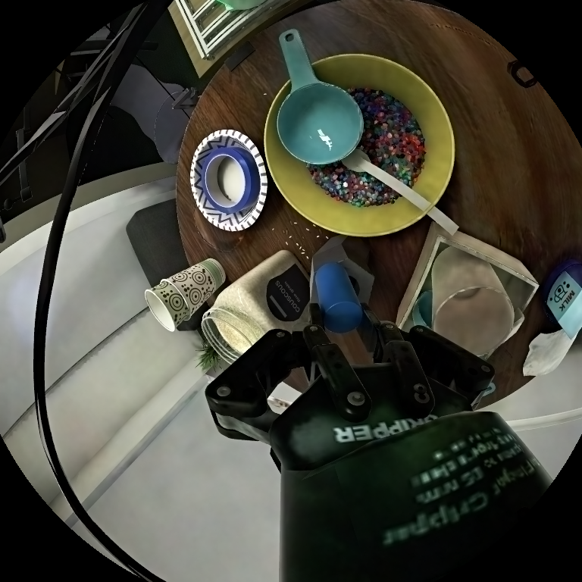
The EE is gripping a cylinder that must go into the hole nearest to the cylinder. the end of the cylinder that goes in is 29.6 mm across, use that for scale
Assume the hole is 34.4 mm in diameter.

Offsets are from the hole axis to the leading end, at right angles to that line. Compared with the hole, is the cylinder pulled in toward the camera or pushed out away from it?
Pulled in
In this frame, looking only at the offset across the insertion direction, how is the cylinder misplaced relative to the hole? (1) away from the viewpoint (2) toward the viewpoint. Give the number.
2
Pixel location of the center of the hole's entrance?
(342, 290)
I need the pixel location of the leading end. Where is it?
(331, 277)
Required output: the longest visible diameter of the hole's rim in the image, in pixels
35
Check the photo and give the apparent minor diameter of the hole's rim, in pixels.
30
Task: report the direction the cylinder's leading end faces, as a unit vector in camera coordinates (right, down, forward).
[0.00, -0.54, 0.84]
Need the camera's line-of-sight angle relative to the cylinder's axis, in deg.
31
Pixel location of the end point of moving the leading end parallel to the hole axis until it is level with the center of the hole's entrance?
(330, 276)
